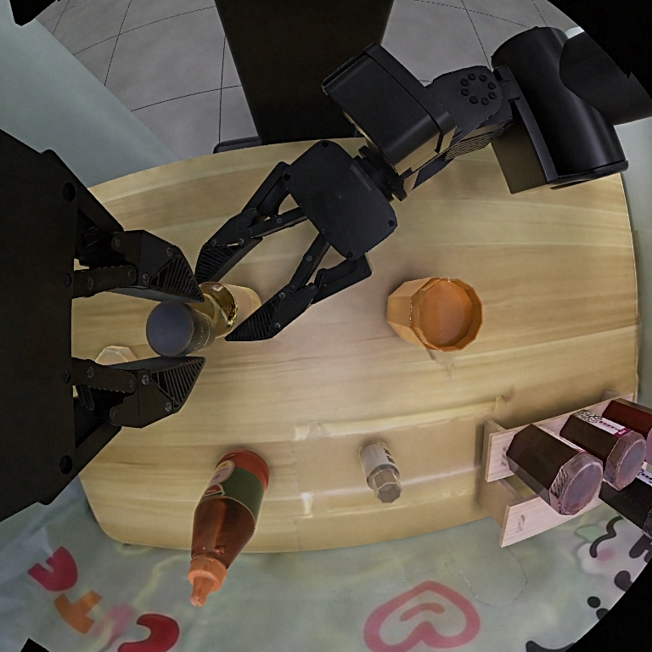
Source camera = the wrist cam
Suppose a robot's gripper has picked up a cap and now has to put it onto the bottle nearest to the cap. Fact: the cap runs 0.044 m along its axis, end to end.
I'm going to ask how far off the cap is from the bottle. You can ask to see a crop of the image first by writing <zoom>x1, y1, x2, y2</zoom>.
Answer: <zoom>130, 280, 270, 420</zoom>
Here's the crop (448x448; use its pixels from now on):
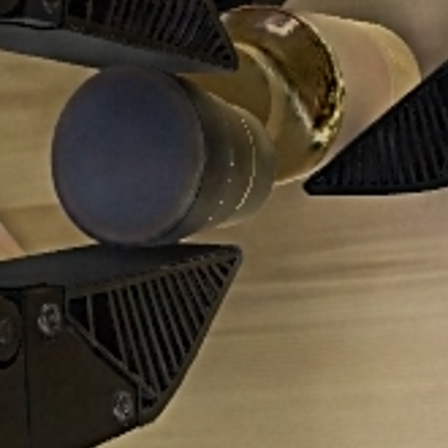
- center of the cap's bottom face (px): [221, 165]
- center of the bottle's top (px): [219, 100]
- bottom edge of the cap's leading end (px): [230, 226]
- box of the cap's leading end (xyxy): [167, 104, 276, 226]
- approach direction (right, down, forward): [-0.04, -0.08, 1.00]
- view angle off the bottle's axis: 20 degrees
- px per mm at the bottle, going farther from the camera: 4.2
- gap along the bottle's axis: 5.0 mm
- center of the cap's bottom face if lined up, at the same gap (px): [211, 101]
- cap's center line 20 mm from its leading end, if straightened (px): [187, 175]
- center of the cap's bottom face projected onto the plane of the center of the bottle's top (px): [228, 163]
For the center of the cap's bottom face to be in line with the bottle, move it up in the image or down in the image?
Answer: up
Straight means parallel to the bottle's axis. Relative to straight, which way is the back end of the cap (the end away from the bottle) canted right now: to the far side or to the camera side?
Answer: Far side
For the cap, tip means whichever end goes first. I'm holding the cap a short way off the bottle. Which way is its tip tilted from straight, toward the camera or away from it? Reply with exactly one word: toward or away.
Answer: toward
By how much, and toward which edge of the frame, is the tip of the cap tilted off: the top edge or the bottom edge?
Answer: 8° toward the bottom edge
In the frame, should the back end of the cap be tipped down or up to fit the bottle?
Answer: down
